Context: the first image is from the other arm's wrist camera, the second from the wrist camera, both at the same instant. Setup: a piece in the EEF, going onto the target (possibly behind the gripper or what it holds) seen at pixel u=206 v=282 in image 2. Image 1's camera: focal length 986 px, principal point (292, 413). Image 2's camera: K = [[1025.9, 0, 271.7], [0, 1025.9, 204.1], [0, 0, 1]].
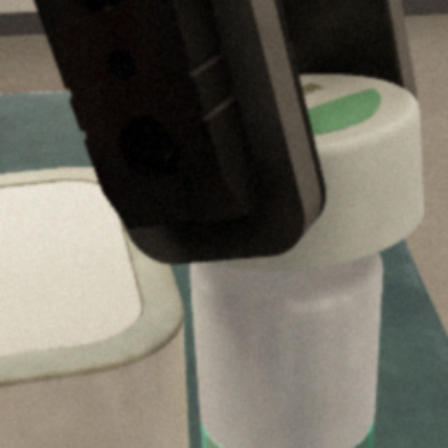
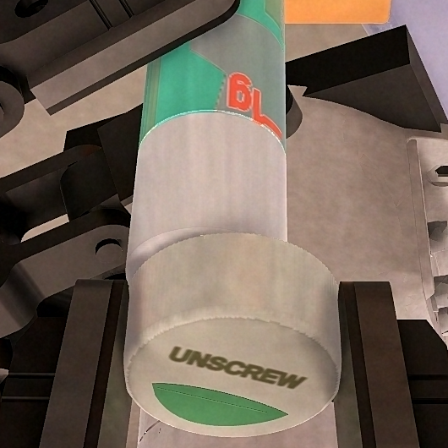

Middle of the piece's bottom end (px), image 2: (234, 303)
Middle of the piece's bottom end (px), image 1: (298, 217)
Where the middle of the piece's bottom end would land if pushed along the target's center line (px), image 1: (298, 242)
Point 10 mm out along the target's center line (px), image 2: (203, 340)
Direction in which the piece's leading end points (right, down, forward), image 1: [0.09, 0.83, 0.55]

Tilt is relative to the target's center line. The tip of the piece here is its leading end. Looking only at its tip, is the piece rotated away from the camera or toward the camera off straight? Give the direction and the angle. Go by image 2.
Away from the camera, 5°

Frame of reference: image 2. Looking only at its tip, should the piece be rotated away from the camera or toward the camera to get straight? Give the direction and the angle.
Toward the camera, 5°
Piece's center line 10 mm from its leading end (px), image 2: (233, 358)
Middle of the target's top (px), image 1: (286, 256)

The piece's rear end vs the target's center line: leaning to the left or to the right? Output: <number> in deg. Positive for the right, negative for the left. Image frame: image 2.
1
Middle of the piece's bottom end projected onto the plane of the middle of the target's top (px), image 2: (234, 283)
